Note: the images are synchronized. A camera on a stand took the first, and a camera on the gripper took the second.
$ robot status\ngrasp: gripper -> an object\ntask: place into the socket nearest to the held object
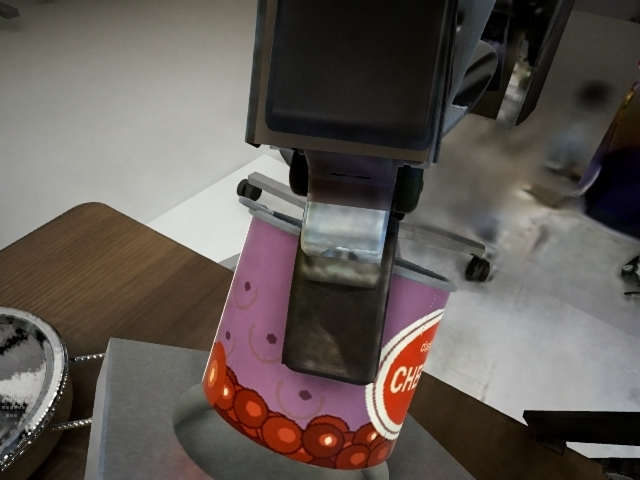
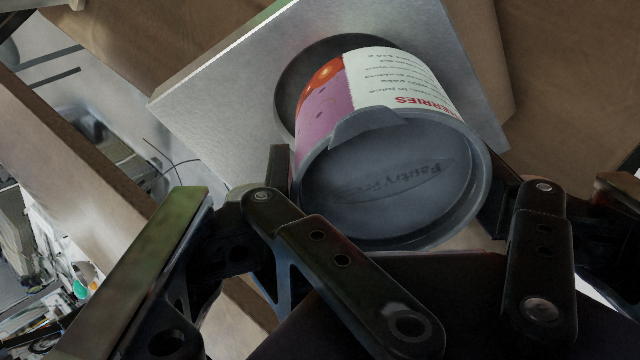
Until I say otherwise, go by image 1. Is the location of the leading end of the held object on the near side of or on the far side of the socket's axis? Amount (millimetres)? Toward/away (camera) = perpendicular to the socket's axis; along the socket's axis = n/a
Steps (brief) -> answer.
Image 1: leading end at [296, 407], socket at [283, 432]
Image 2: leading end at [367, 114], socket at [348, 108]
Let g be the gap along the axis, d the offset away from image 1's camera, and s the offset to the right in image 1
s ≈ 1.3 mm
In image 1 it looks 8.1 mm out along the axis: 0.88 g + 0.47 d = 8.1
In image 2 it looks 7.6 mm across the axis (right is positive): 0.99 d - 0.13 s = 7.6
Solving: g = 5.0 mm, d = 7.8 mm
Answer: 7.8 mm to the far side

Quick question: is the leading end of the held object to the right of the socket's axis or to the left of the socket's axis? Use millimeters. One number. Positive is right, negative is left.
1.3

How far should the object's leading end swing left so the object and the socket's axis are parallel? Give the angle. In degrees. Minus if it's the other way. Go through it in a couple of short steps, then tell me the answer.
Leading end at [296, 407]
10 mm back along its center line: [307, 378]
If it were straight, that would be at [306, 377]
The difference has a component of 1.4 px right
At about 3.24 px/mm, that's 1.4 / 3.24 = 0.4 mm
Its rear end leans asin(0.4 / 10) = 2° that way, so its leading end points left
Answer: -2

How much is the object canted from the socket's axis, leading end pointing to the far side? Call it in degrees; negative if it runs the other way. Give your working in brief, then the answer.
If it were straight, the object would be seen about 65° from end-on
It's seen about 66° from end-on
Its rear end leans 66 - 65 = 1° to the far side, so its leading end points to the near side
Answer: -1
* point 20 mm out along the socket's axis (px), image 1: [304, 370]
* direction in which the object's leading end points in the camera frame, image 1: [-0.35, 0.93, 0.06]
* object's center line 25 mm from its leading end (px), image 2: [377, 149]
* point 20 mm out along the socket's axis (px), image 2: [352, 132]
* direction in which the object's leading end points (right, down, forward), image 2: [-0.06, -0.65, 0.76]
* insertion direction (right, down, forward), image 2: [-0.04, -0.61, 0.79]
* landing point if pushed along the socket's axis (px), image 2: [366, 109]
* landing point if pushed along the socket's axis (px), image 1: [291, 422]
